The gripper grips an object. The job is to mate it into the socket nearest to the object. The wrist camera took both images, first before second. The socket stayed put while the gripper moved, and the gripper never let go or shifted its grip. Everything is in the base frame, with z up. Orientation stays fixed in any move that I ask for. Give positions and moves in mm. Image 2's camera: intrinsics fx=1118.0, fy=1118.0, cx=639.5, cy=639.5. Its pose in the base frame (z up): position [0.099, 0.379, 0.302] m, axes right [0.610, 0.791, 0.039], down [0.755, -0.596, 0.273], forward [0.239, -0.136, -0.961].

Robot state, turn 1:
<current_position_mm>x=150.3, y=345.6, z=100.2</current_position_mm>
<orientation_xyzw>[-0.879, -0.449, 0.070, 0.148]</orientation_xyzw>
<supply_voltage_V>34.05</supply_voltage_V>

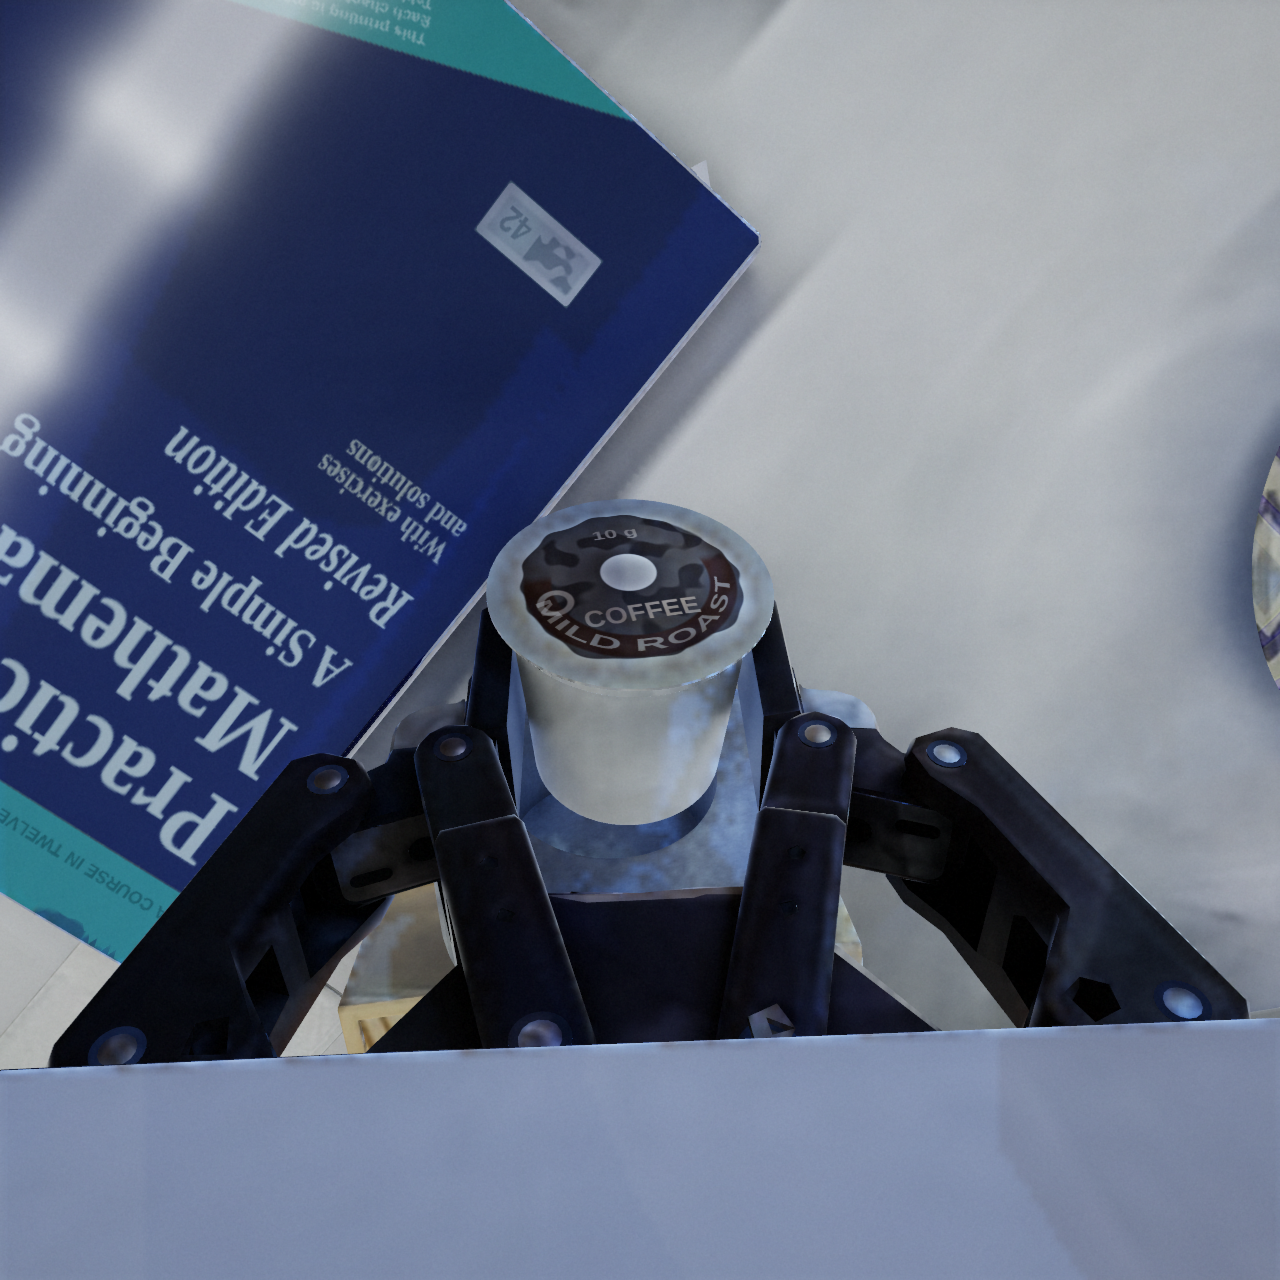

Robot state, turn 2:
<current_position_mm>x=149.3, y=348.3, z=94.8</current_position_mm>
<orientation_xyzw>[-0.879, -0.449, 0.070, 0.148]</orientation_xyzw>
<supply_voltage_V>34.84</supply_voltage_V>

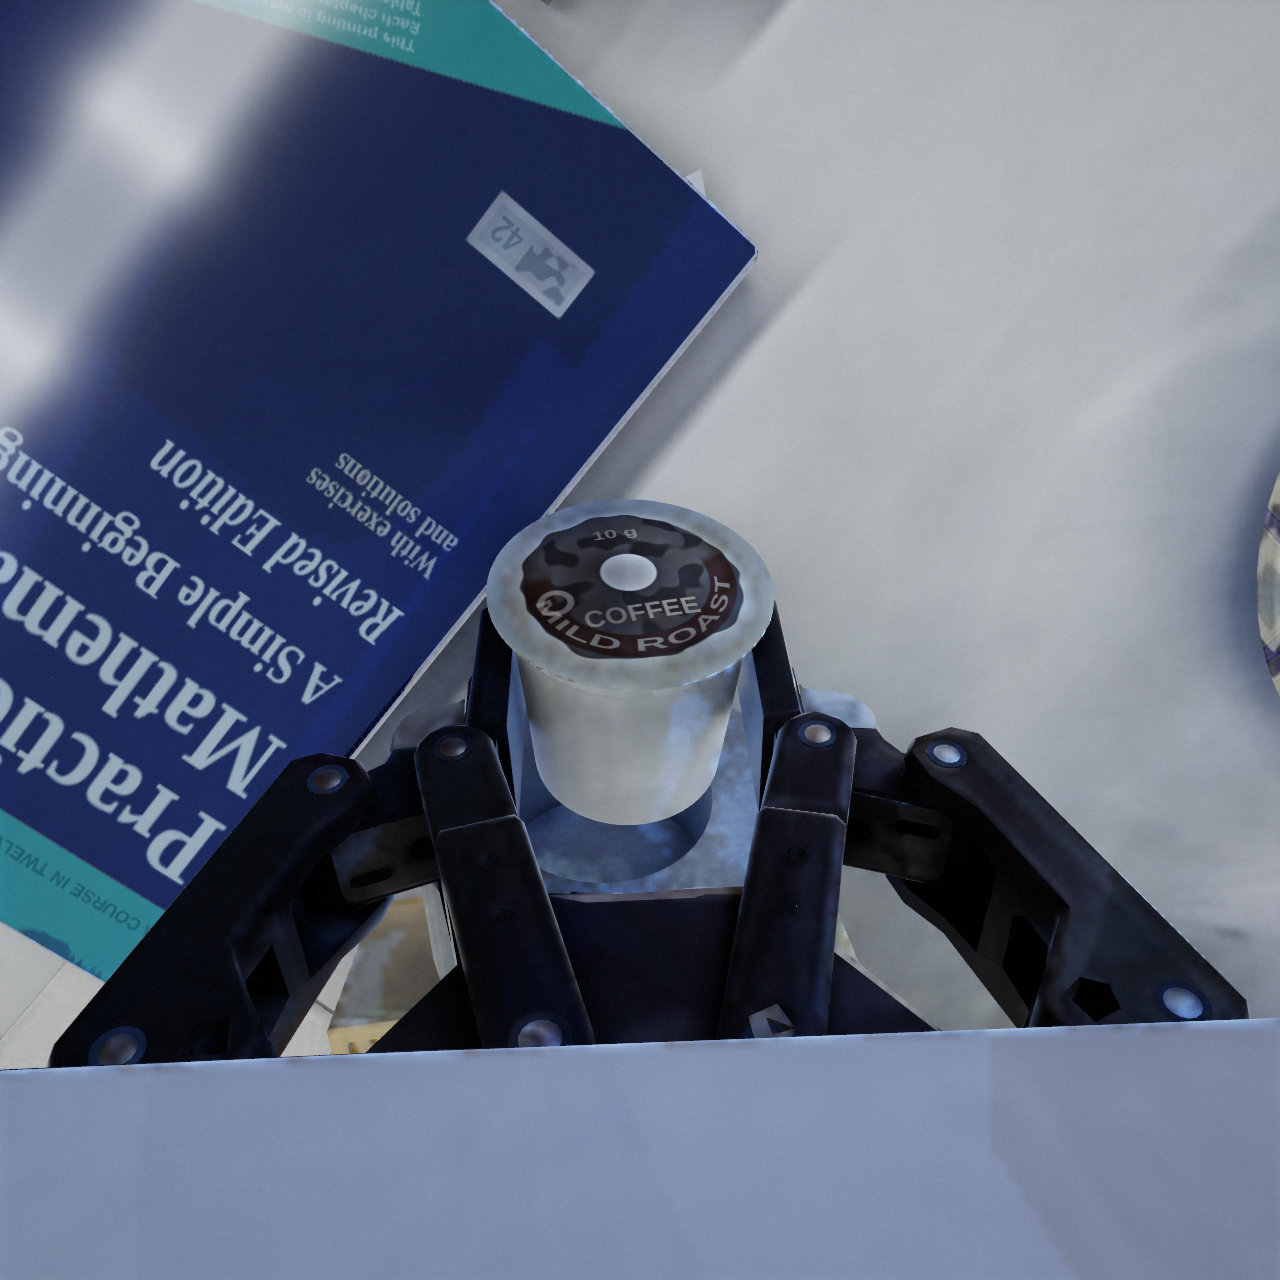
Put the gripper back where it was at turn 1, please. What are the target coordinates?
x=150.3, y=345.6, z=100.2
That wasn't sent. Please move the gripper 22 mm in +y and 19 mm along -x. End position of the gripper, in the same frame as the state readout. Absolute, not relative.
x=130.3, y=370.3, z=94.8
